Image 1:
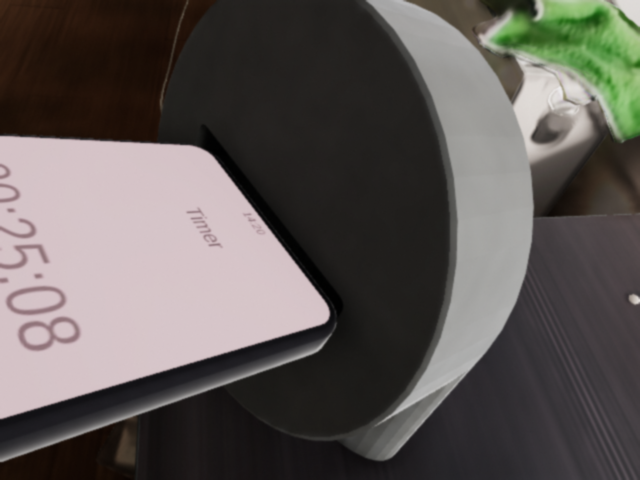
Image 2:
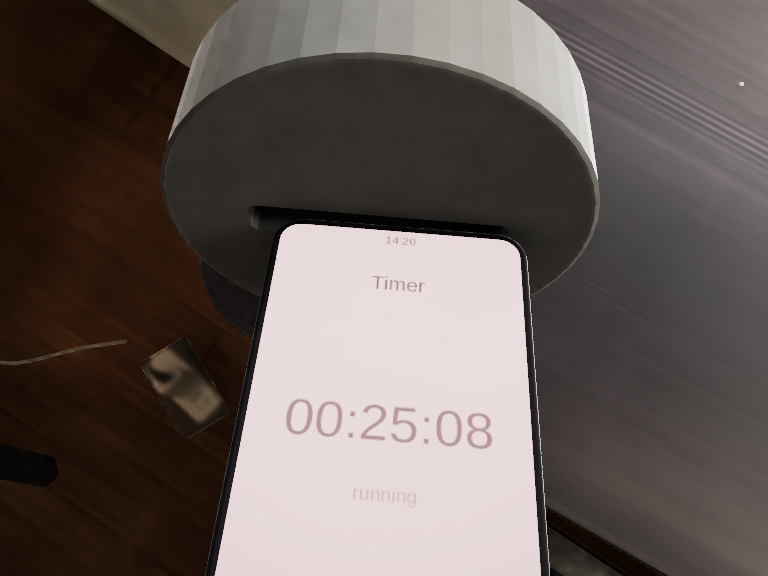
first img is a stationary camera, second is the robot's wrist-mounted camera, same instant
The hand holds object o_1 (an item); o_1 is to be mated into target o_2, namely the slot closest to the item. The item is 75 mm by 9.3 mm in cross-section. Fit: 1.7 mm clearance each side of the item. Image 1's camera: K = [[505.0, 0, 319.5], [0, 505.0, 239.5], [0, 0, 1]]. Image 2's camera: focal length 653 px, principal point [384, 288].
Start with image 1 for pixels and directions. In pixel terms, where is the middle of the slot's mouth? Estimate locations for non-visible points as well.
[257, 217]
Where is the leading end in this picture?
[265, 234]
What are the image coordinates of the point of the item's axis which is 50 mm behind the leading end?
[80, 253]
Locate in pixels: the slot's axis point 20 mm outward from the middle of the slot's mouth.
[195, 225]
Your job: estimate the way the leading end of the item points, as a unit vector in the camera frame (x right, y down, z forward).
[0.70, -0.09, 0.71]
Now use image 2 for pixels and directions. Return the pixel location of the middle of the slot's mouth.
[378, 228]
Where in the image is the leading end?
[400, 233]
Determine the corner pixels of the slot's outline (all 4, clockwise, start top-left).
[247, 204], [510, 226], [501, 250], [252, 229]
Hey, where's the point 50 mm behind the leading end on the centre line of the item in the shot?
[391, 383]
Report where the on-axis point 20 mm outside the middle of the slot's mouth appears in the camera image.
[373, 284]
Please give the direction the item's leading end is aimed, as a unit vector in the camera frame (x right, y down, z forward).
[0.06, -0.83, 0.55]
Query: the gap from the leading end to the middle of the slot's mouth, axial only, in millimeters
1.4 mm
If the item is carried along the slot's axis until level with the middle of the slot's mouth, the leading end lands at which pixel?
[400, 230]
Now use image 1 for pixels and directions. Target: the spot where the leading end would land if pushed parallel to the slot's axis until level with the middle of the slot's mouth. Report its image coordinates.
[269, 233]
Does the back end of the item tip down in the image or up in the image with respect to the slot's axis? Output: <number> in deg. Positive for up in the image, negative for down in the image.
+2
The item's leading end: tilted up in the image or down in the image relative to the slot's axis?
Down
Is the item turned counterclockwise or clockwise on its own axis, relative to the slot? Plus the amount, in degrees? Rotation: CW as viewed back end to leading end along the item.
Counterclockwise, 1 deg
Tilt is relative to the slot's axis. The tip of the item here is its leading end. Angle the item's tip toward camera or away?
toward
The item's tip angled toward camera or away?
away
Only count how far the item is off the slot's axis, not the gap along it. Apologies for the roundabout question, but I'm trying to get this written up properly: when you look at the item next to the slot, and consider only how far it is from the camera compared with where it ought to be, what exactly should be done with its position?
Move it farther from the camera
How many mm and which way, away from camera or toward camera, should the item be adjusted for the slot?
4.7 mm away from the camera.
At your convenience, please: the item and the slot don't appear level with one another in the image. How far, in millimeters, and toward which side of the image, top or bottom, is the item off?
Toward the bottom, 5.1 mm
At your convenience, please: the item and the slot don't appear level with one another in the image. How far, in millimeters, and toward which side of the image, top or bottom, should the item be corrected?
Toward the top, 5.1 mm
